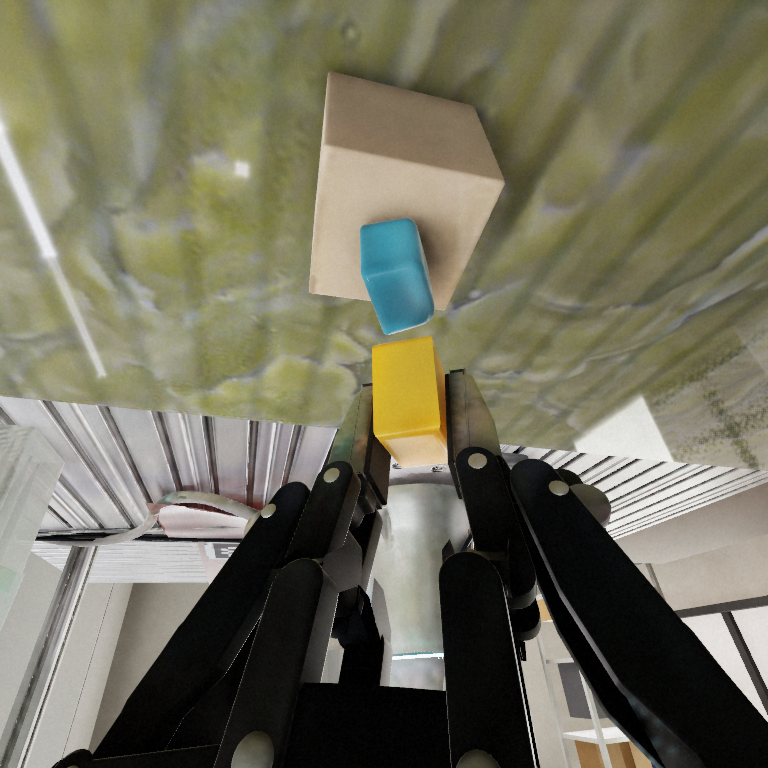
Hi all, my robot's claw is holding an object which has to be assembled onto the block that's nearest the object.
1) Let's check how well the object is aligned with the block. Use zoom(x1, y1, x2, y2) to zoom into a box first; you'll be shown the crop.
zoom(270, 180, 580, 490)
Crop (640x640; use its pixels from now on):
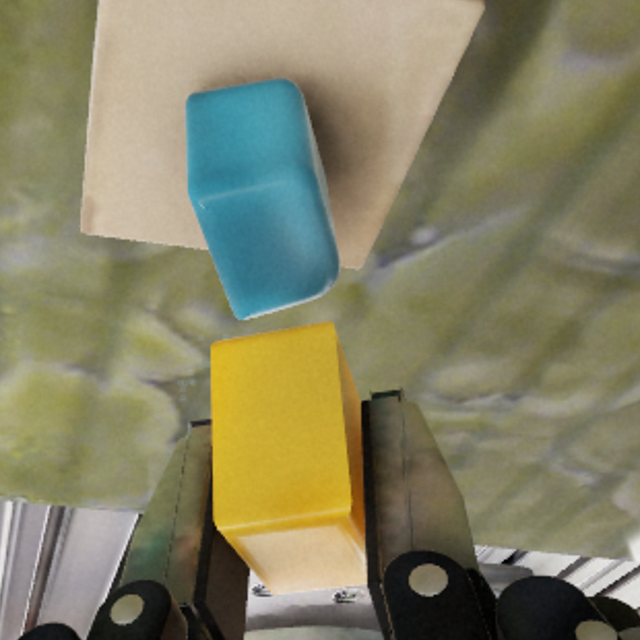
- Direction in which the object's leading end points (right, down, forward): [-0.03, -0.89, 0.46]

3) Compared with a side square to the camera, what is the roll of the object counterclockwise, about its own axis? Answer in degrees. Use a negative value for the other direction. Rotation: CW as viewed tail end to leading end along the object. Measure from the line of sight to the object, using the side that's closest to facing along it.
11

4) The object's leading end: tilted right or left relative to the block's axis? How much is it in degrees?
Right, 2°

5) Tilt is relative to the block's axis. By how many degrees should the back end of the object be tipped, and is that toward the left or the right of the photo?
2°, toward the right.
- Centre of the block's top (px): x=272, y=257
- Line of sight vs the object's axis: 60°

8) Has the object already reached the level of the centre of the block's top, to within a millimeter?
No
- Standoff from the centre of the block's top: 16 mm

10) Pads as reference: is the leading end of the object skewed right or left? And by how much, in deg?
Left, 1°

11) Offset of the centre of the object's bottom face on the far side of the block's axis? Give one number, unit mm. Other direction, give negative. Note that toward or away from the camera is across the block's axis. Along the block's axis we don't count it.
12

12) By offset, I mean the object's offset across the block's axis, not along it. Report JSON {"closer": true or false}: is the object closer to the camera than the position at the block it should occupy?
{"closer": false}

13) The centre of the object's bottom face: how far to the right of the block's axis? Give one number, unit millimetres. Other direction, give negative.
1

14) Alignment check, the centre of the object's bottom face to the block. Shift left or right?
Left

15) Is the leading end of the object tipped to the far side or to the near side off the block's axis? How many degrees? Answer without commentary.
Near side, 7°

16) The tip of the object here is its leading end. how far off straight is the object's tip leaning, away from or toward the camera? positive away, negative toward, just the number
-7°

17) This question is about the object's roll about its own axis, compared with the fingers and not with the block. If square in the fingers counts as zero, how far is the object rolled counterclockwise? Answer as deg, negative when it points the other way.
0
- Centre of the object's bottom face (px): x=292, y=379
